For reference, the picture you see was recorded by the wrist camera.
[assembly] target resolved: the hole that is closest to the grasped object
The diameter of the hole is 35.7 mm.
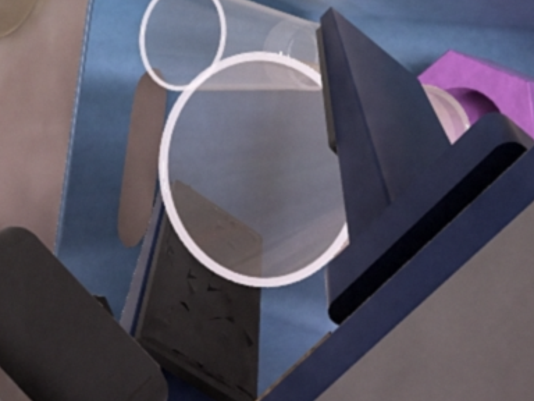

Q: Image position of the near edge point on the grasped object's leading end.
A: (472, 136)
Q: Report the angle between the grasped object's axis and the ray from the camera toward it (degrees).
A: 18
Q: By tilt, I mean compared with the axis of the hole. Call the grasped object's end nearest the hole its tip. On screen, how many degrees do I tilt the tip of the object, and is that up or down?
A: 3°, down
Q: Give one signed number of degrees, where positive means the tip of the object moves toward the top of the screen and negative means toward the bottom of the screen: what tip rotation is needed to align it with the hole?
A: -3
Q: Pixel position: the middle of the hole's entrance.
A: (459, 137)
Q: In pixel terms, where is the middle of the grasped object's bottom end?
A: (420, 137)
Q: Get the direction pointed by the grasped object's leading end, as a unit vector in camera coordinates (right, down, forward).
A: [0.37, 0.04, 0.93]
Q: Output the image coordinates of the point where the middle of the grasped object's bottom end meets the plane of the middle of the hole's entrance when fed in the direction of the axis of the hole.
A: (458, 137)
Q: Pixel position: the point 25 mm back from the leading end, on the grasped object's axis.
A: (394, 142)
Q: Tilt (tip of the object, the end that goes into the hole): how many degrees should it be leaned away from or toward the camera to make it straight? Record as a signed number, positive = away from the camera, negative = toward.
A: -7°
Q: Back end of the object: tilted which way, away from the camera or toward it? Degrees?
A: Toward the camera, 7°
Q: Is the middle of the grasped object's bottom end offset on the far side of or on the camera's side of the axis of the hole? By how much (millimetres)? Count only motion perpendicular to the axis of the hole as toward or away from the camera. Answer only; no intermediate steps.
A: 0.2 mm to the far side
